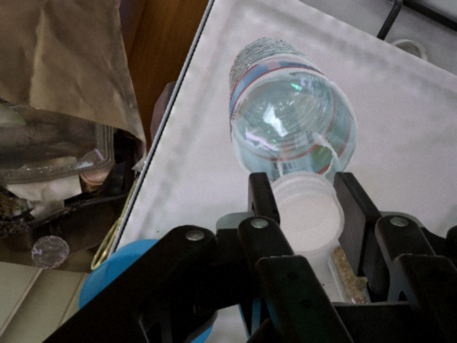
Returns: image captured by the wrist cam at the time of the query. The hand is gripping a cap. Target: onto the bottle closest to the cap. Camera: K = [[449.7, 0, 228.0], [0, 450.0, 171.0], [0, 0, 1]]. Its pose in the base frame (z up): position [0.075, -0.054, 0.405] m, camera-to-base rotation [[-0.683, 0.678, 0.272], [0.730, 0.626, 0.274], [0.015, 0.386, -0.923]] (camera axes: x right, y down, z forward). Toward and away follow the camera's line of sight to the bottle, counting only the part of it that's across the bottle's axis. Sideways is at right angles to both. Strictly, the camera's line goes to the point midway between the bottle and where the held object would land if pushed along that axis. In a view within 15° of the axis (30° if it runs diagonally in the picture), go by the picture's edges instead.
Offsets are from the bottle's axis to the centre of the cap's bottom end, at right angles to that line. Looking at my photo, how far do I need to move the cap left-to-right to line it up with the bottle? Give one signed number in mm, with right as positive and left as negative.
+9 mm

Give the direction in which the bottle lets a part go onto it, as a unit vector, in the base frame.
[0.00, 0.00, -1.00]

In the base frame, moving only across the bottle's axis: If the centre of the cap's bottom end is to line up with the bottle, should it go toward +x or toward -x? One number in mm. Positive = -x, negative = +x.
9

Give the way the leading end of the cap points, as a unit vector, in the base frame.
[-0.02, -0.03, -1.00]

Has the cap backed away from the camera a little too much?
Yes

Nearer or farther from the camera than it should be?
farther

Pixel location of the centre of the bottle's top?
[311, 172]

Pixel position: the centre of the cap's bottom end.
[299, 205]

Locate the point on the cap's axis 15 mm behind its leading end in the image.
[306, 226]

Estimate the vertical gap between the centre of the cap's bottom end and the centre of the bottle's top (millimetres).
16 mm

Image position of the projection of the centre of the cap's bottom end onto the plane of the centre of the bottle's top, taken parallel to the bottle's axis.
[293, 186]

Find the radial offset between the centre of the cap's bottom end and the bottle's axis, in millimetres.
9 mm
